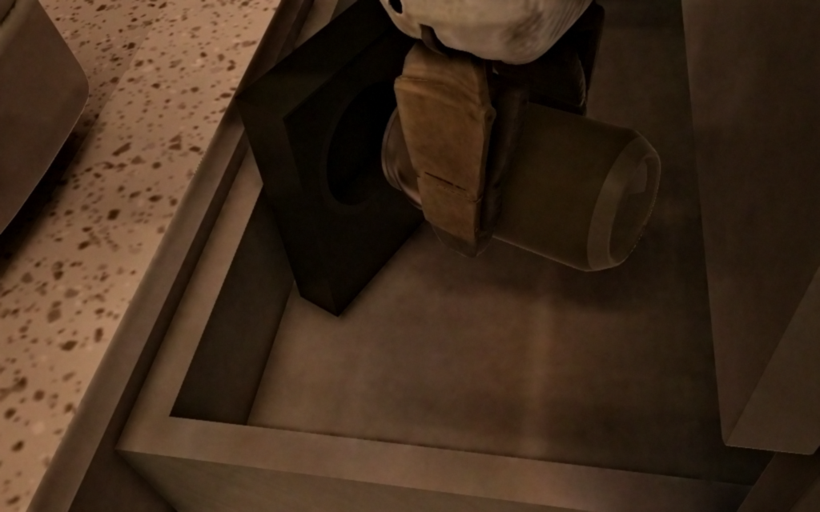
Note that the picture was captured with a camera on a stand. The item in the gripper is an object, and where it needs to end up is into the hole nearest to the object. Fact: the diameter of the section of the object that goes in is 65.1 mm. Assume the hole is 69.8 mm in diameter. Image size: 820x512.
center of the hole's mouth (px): [368, 145]
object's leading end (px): [413, 139]
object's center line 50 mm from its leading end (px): [495, 165]
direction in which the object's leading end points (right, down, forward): [-0.79, -0.34, 0.51]
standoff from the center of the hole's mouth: 25.4 mm
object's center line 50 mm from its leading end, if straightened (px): [496, 172]
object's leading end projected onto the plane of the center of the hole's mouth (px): [375, 123]
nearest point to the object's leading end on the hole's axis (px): [406, 160]
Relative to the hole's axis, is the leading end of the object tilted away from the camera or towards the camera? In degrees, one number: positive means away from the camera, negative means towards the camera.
5
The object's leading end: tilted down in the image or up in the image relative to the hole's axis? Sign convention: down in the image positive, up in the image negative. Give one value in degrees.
3
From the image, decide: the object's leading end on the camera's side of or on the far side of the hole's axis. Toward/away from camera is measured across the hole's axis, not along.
camera's side
